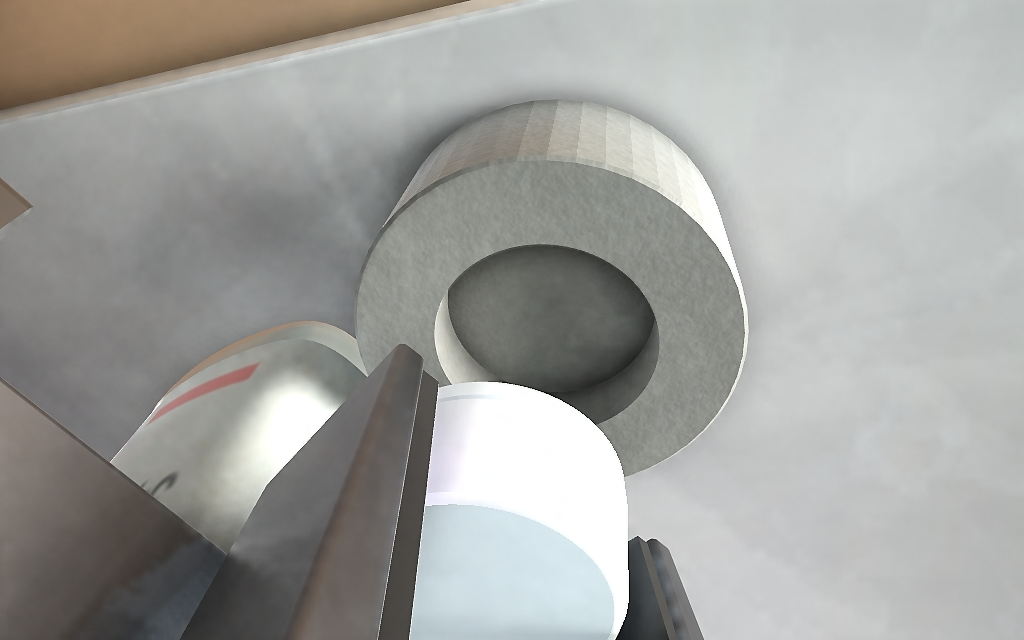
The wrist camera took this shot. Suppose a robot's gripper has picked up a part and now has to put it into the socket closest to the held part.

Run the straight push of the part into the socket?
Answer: Not yet. Move the part 0.4 cm right and 0.6 cm toward the camera. Then guide it straight in.
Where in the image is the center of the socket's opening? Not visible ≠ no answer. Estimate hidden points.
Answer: [545, 345]
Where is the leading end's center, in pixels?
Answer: [495, 484]
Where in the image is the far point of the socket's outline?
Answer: [530, 430]
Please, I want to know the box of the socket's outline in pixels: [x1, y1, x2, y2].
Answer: [434, 245, 659, 431]
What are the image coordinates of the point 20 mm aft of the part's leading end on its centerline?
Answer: [474, 601]
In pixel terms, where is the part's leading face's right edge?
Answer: [622, 506]
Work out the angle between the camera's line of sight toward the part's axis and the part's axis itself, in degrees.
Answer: 45.1 degrees
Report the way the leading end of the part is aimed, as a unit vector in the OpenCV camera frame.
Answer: [0.11, -0.52, 0.85]
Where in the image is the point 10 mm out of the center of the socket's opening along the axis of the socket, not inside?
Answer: [540, 380]
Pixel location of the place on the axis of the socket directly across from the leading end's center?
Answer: [529, 458]
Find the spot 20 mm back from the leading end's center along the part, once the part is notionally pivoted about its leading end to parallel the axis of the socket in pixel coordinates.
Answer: [473, 602]
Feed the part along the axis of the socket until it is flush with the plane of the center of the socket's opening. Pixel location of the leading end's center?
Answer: [516, 370]
